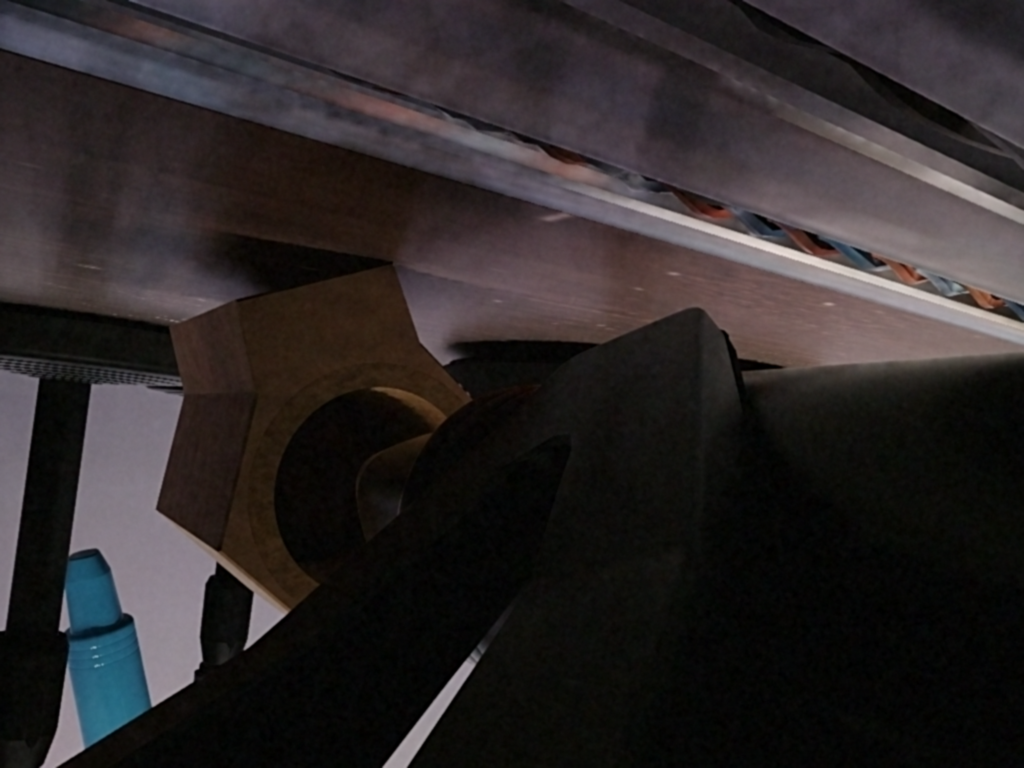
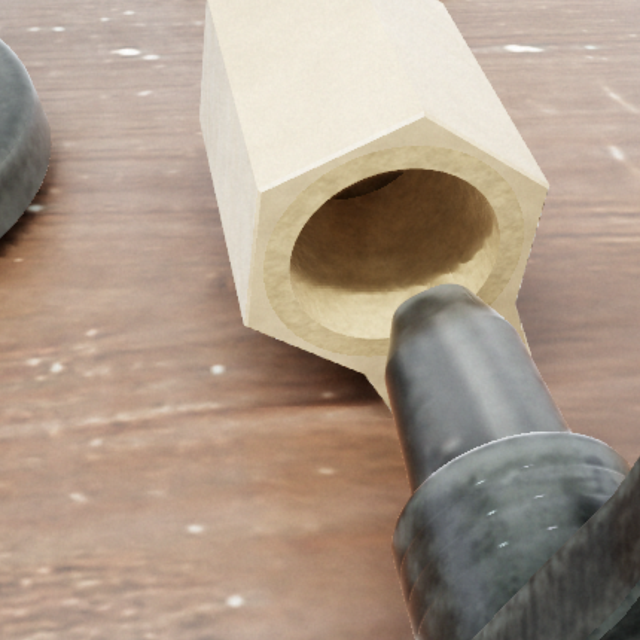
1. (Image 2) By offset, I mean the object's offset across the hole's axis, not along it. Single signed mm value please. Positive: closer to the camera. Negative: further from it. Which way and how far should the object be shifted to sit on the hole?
0.7
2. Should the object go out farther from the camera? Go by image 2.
No
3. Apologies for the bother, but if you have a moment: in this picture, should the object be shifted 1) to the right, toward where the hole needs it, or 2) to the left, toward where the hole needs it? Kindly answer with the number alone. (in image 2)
2
